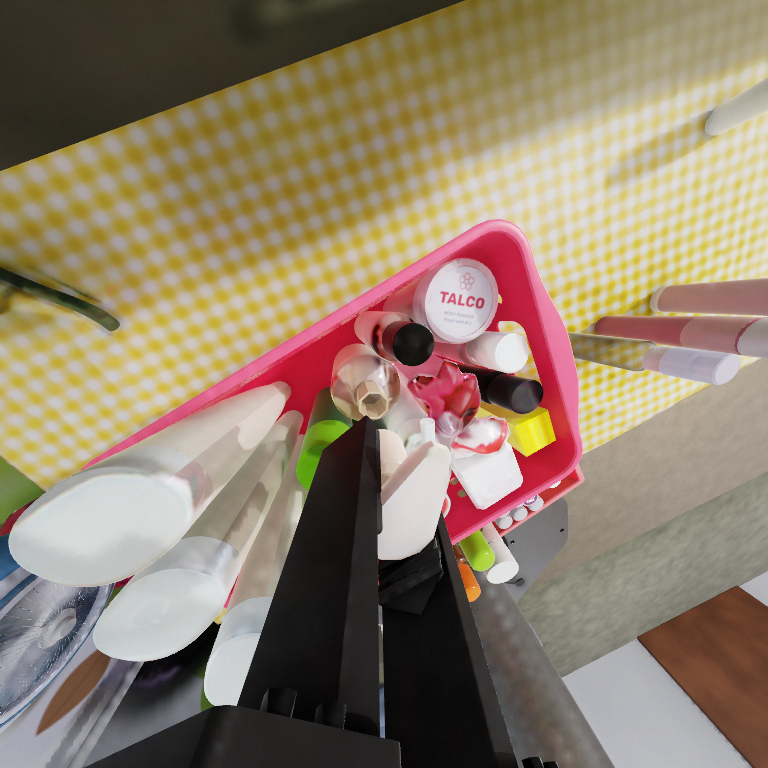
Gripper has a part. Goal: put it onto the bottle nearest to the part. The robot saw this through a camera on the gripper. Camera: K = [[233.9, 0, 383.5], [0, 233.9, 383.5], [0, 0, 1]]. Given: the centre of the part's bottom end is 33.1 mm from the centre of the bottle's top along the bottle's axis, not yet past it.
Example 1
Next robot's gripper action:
Swing the part's tail end 4° right and 3° towards the camera, pivoting on its leading end. Shift the part 4 mm right and 9 mm towards the camera. Then push it straight on.
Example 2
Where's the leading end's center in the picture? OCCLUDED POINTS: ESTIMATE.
(380, 448)
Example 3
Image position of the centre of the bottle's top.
(374, 405)
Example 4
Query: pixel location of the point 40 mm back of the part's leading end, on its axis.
(392, 520)
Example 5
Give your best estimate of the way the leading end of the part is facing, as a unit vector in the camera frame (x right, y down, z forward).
[-0.12, -0.38, 0.92]
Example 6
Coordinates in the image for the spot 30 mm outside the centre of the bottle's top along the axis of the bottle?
(382, 428)
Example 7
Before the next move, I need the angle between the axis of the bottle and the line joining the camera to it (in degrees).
25°
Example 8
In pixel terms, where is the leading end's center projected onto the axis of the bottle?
(383, 431)
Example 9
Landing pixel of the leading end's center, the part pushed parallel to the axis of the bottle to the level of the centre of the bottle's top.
(371, 419)
